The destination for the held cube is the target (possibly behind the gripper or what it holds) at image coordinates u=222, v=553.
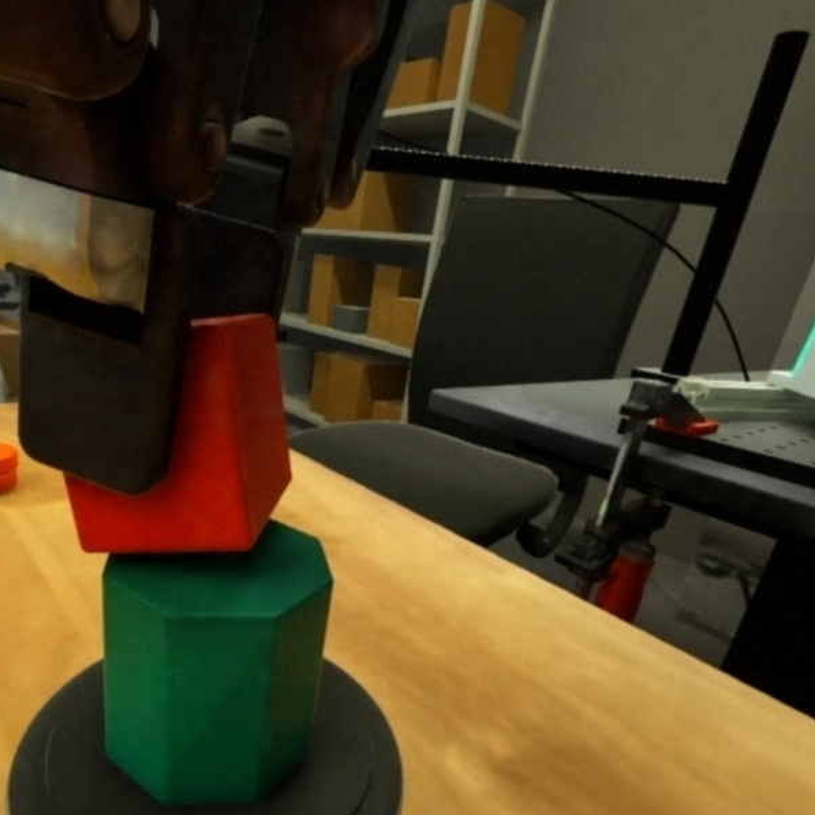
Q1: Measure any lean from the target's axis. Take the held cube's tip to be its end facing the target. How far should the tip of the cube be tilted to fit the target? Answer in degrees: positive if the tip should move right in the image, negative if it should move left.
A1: -11°
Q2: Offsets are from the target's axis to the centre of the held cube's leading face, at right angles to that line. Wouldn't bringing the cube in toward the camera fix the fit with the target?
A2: Yes
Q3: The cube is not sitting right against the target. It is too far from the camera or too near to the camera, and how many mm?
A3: Too far from the camera, by 7.0 mm.
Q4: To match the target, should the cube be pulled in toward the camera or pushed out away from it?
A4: Pulled in
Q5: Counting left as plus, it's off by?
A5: 4.4 mm
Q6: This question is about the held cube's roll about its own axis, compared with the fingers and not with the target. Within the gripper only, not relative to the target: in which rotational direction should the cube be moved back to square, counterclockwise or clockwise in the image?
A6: Clockwise
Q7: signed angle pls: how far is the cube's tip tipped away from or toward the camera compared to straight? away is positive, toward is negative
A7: -5°
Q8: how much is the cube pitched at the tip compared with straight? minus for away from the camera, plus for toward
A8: +5°
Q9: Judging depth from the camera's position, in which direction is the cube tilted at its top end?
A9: Away from the camera's position
